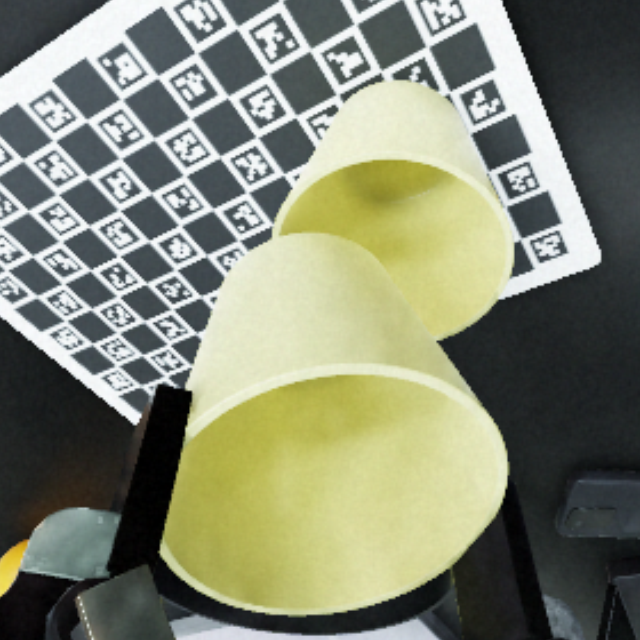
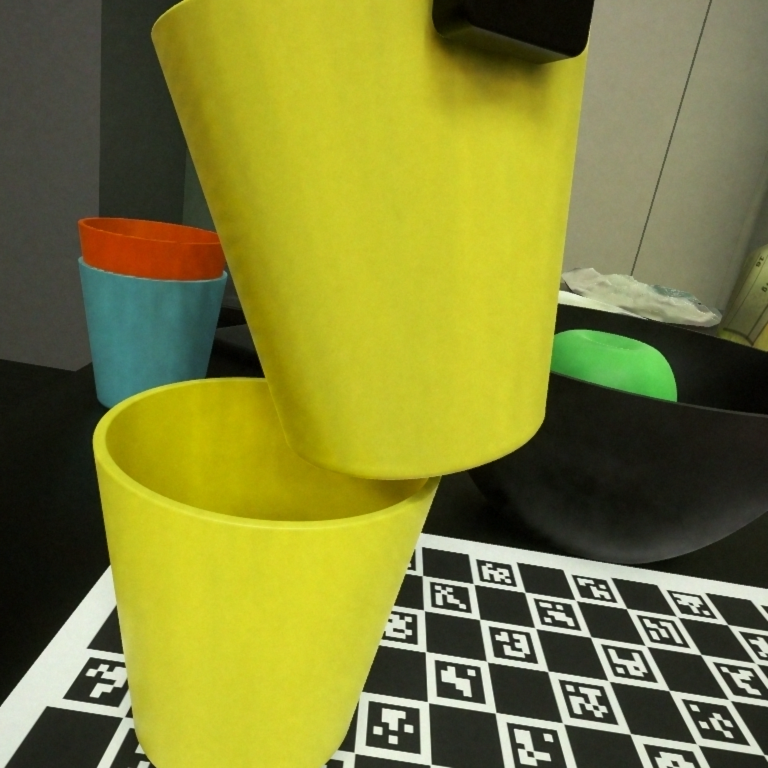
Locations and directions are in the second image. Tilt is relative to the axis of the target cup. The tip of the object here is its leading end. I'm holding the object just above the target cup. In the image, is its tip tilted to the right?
Yes

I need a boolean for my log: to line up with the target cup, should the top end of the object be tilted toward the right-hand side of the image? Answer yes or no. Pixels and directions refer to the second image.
yes

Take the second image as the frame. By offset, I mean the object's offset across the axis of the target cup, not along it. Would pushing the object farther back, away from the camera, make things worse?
No

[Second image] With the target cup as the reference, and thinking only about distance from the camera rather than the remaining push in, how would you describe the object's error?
Closer to the camera than the target

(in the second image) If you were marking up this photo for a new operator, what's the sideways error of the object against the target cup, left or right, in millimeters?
Right, 30.4 mm

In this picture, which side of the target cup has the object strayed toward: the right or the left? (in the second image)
It has strayed toward the right.
